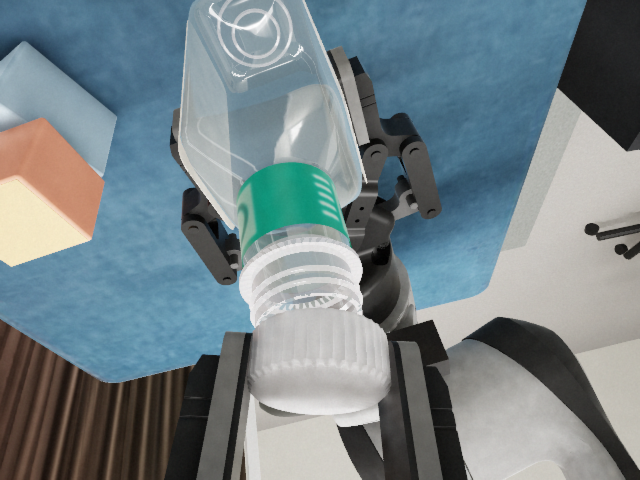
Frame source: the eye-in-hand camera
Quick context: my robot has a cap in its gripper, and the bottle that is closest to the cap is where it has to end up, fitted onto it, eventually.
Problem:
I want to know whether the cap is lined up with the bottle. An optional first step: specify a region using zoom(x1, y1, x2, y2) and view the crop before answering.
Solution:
zoom(200, 230, 430, 460)
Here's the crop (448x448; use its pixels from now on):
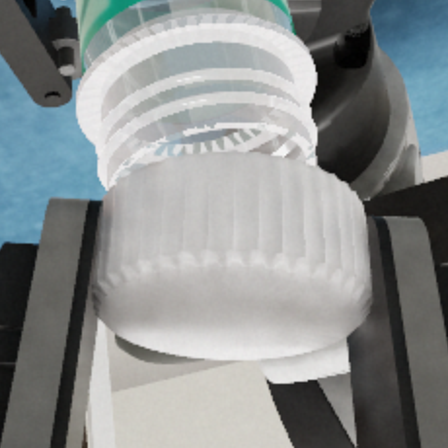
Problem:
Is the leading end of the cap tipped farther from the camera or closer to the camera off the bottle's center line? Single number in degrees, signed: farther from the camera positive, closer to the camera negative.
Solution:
1
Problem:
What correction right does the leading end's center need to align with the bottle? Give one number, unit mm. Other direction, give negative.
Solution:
-1.5
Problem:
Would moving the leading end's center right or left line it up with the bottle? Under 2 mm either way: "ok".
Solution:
ok
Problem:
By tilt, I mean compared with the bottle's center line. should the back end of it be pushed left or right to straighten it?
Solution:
right
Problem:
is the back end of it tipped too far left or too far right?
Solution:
left
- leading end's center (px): [231, 217]
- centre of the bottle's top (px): [214, 182]
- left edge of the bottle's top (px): [109, 204]
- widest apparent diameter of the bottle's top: 211 px
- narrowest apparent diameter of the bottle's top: 102 px
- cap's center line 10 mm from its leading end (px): [230, 288]
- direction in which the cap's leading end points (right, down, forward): [0.01, -0.76, 0.65]
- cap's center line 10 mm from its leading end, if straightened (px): [245, 287]
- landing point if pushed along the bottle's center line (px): [224, 181]
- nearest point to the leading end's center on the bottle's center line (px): [221, 218]
